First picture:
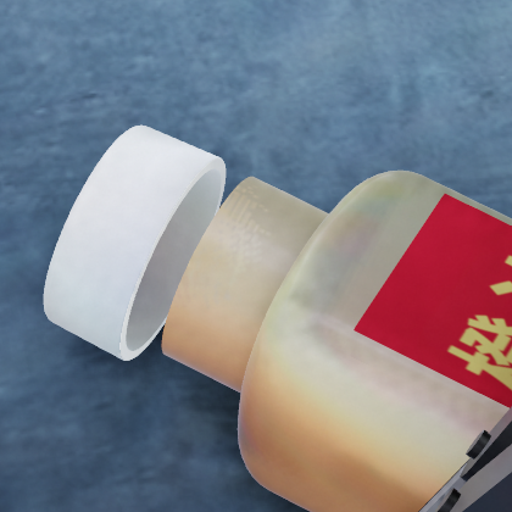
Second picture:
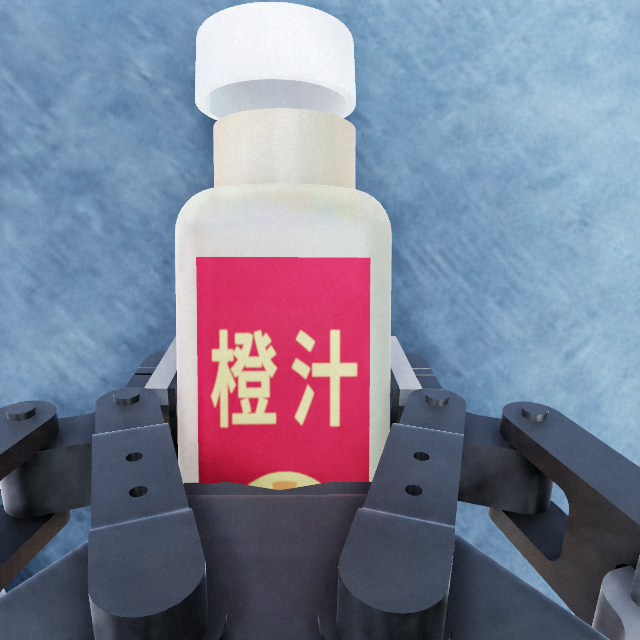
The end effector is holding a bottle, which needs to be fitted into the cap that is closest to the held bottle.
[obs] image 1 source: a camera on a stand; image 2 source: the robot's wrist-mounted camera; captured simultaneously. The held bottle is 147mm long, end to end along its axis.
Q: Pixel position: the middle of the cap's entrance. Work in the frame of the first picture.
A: (174,260)
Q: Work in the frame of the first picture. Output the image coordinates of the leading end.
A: (209,266)
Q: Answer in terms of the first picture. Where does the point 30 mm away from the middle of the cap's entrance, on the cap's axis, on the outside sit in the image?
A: (325,332)
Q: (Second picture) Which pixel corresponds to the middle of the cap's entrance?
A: (276,106)
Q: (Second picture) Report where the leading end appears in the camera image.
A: (285,131)
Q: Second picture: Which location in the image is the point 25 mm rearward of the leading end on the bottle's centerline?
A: (285,232)
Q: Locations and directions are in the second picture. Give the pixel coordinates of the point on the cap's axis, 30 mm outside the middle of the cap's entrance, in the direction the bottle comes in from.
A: (277,228)
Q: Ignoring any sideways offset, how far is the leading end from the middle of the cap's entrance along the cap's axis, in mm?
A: 6 mm
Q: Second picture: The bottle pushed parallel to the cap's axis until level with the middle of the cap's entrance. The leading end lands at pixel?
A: (284,106)
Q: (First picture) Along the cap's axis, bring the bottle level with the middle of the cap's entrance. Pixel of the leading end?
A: (179,251)
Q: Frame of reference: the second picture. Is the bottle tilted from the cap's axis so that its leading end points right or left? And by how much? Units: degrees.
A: 0°
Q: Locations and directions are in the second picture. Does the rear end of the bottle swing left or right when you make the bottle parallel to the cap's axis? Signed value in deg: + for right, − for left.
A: 0
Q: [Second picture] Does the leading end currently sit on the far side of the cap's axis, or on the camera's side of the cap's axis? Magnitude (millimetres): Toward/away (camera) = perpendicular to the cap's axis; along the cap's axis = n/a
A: 0 mm
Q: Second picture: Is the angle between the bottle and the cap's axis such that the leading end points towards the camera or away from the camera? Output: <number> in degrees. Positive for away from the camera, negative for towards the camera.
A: -1
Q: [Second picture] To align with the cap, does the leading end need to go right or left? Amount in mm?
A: 2 mm left
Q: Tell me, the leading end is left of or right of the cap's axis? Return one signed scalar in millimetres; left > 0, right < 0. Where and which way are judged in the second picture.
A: -2
